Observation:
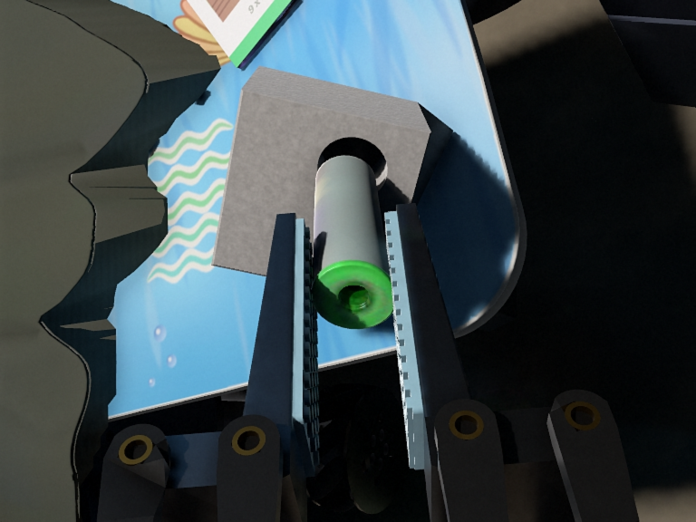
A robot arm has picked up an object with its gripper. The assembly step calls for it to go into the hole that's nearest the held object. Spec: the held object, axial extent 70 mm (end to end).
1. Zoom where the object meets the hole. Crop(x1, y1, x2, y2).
crop(210, 80, 460, 330)
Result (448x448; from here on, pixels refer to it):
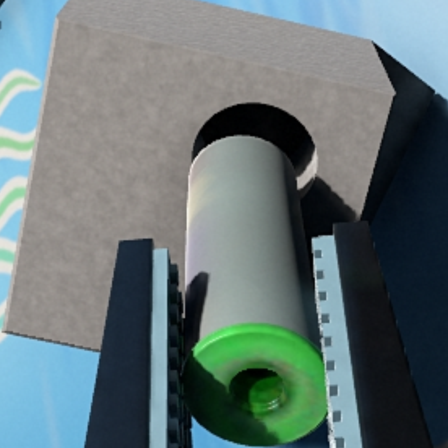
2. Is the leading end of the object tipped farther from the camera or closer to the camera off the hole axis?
Closer
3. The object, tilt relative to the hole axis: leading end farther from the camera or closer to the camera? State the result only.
Closer
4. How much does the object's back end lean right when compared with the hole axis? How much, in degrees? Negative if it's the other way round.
1
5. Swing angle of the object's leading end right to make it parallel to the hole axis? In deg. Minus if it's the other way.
1
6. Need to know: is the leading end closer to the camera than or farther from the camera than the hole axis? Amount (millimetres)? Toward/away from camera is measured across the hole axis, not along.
Farther, 2.1 mm
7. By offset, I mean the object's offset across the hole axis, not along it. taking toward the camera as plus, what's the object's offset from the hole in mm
-2.1 mm
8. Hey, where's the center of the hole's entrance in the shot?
[254, 160]
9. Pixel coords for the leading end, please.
[242, 178]
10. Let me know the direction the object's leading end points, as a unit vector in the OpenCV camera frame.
[-0.02, -0.51, 0.86]
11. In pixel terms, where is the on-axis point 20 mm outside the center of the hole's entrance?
[255, 193]
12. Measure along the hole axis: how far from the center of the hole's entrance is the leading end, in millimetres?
3.7 mm
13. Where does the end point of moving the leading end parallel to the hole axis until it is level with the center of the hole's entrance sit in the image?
[242, 172]
